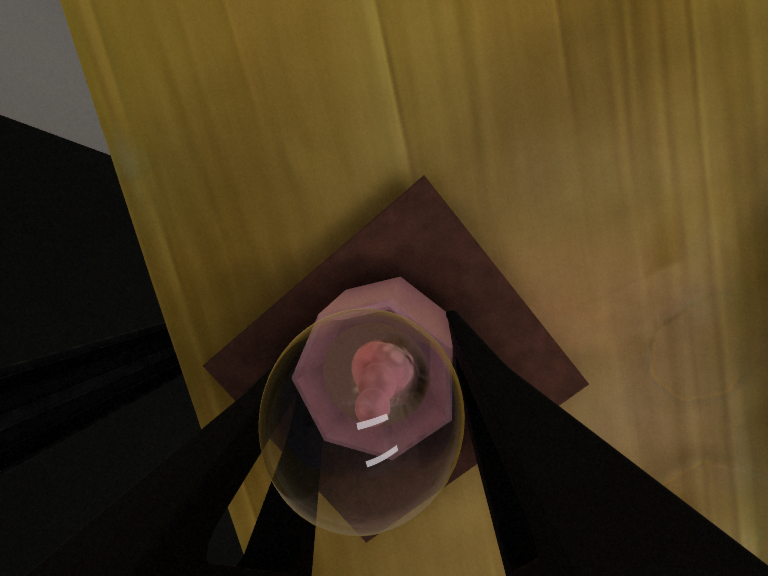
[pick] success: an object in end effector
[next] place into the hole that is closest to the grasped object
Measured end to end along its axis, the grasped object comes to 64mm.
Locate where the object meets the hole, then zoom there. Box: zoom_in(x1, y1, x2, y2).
zoom_in(140, 160, 510, 530)
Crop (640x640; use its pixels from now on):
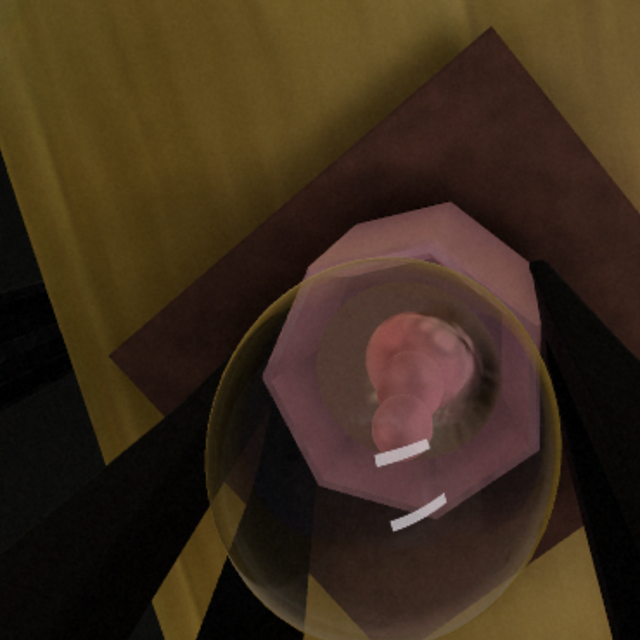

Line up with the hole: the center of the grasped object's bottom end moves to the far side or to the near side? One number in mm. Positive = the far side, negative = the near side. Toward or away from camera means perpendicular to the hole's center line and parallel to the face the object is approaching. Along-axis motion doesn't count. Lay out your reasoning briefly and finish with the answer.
Leading end at [427, 309], hole at [423, 316]
Gap along the axis ≈ 2.4 mm
Pushed straight in, it lands at [427, 306]
Its miss has a component of 10.2 px to the near side
Scale that way ≈ 4.23 px/mm
Offset = 10.2 / 4.23 = 2.4 mm
Answer: 2.4

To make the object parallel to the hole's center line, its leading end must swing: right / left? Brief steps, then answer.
Leading end at [427, 309]
50 mm back along its center line: [379, 442]
If it were straight, that would be at [421, 446]
The difference has a component of 42.2 px left
At about 8.84 px/mm, that's 42.2 / 8.84 = 4.8 mm
Its back end leans asin(4.8 / 50) = 6° that way, so its leading end points right
Answer: Left
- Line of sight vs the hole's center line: 18°
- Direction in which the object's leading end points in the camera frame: [0.12, -0.11, 0.99]
